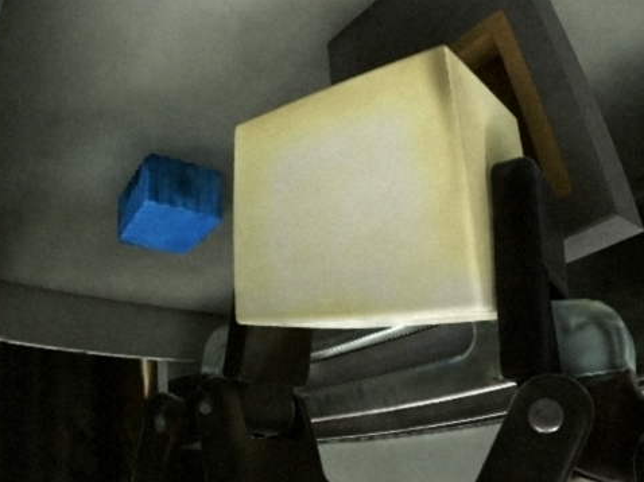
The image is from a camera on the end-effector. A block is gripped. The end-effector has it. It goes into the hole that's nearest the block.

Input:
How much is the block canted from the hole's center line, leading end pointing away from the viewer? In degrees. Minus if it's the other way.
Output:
+13
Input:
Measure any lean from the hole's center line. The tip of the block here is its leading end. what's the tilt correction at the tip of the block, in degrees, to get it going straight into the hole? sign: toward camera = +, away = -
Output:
+13°
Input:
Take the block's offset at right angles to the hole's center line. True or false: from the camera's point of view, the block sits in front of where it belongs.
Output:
True
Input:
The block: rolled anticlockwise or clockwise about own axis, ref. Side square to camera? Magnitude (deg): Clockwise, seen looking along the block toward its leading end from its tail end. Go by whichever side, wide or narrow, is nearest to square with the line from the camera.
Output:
anticlockwise, 24 deg
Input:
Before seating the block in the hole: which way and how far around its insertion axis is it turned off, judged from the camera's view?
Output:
clockwise 10°
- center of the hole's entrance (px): [433, 148]
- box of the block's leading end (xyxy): [336, 115, 547, 332]
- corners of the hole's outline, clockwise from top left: [356, 124], [493, 28], [546, 183], [374, 264]
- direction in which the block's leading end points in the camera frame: [0.52, 0.21, 0.83]
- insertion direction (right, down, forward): [0.69, 0.23, 0.69]
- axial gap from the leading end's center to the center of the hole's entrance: 8.6 mm
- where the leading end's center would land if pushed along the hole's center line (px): [450, 236]
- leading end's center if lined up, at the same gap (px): [413, 139]
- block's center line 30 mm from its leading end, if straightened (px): [332, 205]
